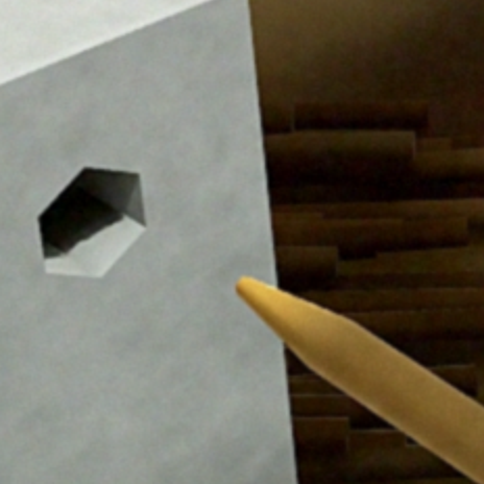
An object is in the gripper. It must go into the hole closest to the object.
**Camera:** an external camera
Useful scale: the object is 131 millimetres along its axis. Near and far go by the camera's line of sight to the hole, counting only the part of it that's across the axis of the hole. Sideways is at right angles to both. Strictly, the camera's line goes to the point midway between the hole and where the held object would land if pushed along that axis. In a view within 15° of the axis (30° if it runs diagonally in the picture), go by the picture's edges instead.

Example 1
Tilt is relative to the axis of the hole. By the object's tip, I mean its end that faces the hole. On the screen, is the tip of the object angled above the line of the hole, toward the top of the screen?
Yes
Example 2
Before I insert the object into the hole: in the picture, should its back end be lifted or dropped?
Lifted
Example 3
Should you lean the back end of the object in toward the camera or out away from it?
toward
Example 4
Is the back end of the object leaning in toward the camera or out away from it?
away
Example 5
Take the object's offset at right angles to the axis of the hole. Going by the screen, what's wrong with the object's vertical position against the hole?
It's high
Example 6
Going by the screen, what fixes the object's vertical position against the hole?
Bring it lower
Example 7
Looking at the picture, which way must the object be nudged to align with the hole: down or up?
Down
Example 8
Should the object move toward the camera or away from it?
toward
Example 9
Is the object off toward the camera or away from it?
away
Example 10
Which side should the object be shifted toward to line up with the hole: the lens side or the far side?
the lens side
